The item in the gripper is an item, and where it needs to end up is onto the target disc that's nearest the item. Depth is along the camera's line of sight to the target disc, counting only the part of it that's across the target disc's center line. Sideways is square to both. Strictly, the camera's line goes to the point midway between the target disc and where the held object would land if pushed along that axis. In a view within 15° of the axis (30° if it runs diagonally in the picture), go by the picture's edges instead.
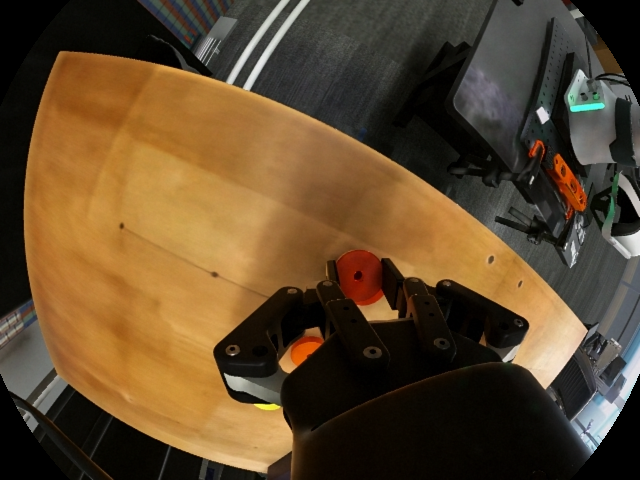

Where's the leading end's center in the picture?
(357, 274)

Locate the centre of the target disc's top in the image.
(366, 286)

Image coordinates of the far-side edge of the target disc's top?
(375, 303)

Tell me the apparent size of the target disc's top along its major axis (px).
46 px

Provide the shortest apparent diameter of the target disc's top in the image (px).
38 px

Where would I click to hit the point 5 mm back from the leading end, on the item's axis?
(358, 275)

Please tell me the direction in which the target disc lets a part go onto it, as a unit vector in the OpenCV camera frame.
[-0.08, -0.29, 0.95]

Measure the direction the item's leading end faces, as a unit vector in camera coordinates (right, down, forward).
[-0.02, 0.03, 1.00]

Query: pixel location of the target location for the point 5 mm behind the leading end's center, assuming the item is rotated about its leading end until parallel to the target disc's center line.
(358, 277)

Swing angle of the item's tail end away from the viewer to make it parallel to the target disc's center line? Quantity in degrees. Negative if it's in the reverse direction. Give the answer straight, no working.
19

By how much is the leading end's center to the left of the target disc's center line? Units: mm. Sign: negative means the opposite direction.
2.3

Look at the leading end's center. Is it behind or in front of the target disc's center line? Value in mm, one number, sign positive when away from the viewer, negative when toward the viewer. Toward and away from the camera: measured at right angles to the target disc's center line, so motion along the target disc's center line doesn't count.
-18.7

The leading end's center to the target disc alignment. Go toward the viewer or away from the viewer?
away
